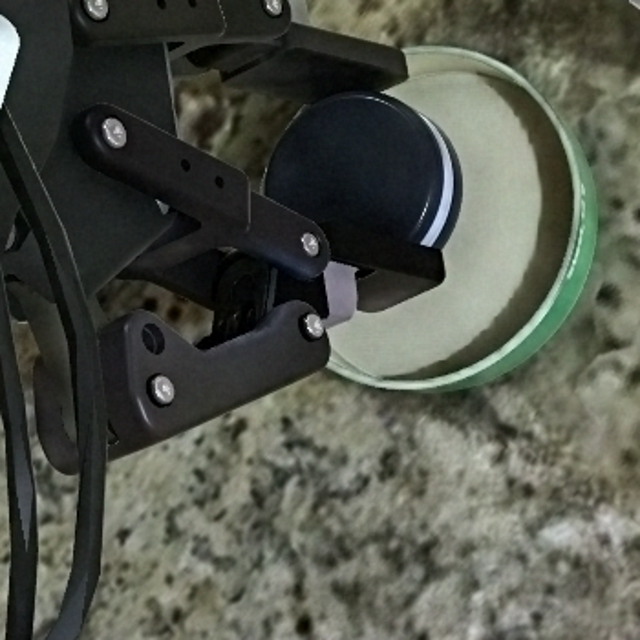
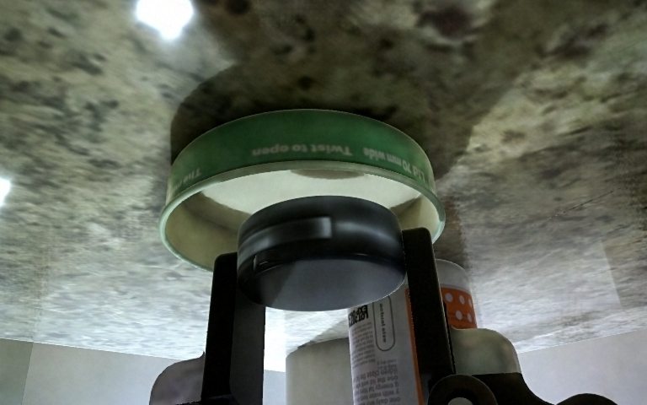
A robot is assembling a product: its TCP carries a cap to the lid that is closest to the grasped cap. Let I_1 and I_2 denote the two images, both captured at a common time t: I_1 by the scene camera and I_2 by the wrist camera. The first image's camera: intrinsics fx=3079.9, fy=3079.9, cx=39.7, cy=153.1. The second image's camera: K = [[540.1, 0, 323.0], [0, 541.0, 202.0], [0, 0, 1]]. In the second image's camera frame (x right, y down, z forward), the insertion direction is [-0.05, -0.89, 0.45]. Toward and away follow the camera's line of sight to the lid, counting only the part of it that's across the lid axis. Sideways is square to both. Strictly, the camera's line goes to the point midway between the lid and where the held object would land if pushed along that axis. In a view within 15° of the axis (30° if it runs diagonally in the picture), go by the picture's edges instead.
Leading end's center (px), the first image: (375, 197)
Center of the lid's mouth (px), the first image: (412, 214)
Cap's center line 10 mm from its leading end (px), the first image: (355, 186)
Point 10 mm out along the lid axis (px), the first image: (393, 204)
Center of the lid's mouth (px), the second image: (303, 238)
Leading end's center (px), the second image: (319, 233)
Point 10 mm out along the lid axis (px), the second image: (305, 274)
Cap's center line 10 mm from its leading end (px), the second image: (321, 271)
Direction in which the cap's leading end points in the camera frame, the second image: [-0.06, -0.88, 0.47]
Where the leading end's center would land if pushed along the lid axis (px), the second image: (318, 225)
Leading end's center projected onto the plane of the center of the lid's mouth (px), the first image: (379, 199)
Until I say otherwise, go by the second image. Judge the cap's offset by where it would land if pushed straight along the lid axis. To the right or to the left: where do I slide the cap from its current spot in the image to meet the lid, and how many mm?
To the left, 4.0 mm
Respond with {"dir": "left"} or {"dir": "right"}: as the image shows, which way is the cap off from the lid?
{"dir": "right"}
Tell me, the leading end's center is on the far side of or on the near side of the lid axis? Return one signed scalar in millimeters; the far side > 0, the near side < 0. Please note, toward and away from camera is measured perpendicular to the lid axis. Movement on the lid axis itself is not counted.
-7.5
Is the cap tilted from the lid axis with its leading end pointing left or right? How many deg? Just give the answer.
0.8° left
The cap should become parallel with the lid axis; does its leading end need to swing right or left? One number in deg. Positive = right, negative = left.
0.8
